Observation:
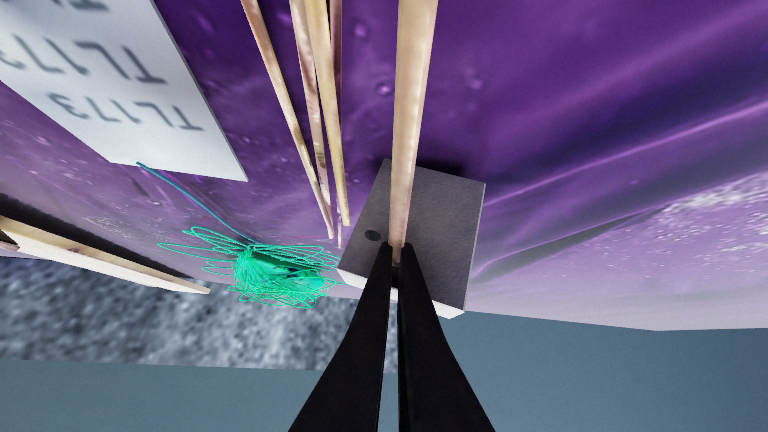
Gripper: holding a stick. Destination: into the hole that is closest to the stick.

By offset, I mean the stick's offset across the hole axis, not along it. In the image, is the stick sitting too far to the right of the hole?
Yes
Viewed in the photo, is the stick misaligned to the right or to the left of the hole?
Right
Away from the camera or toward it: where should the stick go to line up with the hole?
Away from it
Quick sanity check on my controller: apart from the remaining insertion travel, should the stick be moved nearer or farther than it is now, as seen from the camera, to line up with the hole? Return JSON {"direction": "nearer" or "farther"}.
{"direction": "farther"}
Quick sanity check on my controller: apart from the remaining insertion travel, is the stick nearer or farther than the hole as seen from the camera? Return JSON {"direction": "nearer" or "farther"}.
{"direction": "nearer"}
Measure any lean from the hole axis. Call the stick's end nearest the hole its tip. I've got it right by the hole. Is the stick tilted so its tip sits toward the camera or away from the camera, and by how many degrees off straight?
Tip toward the camera, 4°
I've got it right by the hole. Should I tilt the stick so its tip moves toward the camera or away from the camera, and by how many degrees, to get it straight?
Tip away from the camera, 4°
